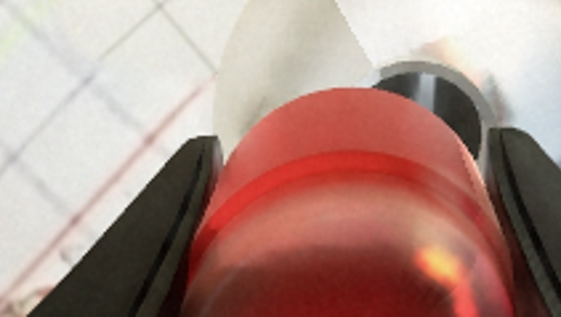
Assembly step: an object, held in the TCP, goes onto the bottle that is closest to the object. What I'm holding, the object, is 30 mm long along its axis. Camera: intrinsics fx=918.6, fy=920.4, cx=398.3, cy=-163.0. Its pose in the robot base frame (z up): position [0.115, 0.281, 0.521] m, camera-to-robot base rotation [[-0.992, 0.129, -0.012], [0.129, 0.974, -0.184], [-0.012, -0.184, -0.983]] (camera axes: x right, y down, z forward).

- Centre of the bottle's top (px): [415, 148]
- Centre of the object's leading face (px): [350, 220]
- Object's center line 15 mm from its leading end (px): [349, 289]
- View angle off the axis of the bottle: 8°
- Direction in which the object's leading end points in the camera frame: [-0.05, 0.02, 1.00]
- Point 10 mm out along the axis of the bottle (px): [415, 161]
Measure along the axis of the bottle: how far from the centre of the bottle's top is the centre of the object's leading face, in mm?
Unclear from nearly end-on: probably 23 to 36 mm. A look from the side would settle it.
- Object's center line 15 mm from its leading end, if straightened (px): [339, 259]
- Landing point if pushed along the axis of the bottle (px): [362, 177]
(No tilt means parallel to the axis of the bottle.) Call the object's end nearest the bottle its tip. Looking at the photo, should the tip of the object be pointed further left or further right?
It should be pointed further right.
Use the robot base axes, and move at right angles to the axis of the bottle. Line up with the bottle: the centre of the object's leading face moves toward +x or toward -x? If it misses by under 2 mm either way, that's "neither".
-x
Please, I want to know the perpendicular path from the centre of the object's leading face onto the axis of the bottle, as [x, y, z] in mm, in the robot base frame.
[-7.2, -2.6, 0.0]
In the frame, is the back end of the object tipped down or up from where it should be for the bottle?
down
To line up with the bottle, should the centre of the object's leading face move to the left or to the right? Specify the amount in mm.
Right, 6.8 mm
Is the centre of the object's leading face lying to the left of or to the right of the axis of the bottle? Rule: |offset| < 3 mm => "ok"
Left
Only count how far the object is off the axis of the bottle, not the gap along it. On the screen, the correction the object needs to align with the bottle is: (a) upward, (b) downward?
(a) upward
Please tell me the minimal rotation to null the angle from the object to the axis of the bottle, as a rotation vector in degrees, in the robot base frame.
[10, 2, 0]
